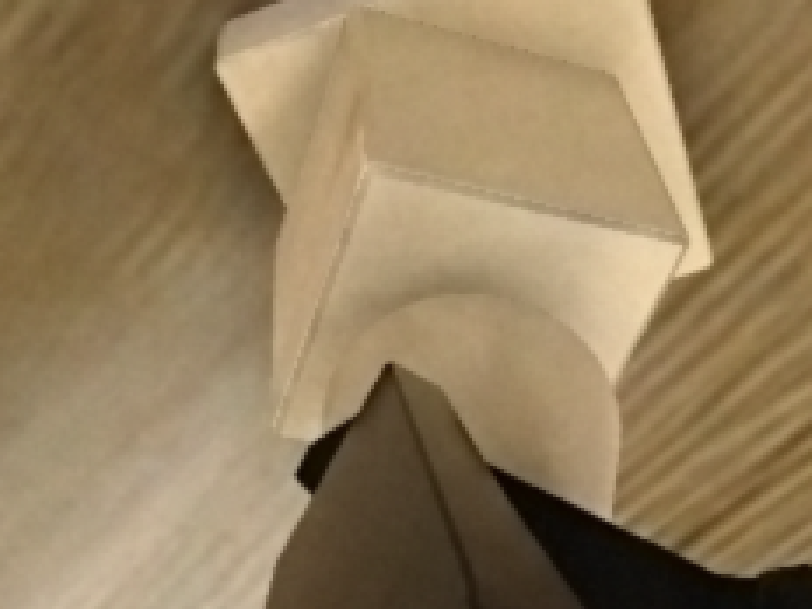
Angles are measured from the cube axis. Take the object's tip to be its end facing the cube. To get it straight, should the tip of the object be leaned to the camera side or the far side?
Lean it 19° to the camera side.

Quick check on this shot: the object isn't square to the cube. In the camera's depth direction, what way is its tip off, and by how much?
Away from the camera, 19°

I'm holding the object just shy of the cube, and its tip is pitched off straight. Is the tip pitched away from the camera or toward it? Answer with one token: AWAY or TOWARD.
AWAY

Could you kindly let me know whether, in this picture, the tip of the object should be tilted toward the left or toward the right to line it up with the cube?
The tip should be tilted toward the left.

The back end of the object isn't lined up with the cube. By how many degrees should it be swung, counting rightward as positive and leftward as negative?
+5°

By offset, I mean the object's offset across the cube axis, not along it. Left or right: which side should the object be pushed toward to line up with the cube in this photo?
right

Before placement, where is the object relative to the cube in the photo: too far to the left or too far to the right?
It's too far to the left.

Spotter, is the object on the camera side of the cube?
No

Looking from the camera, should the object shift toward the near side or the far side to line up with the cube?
Near side

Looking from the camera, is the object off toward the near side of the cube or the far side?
Far side
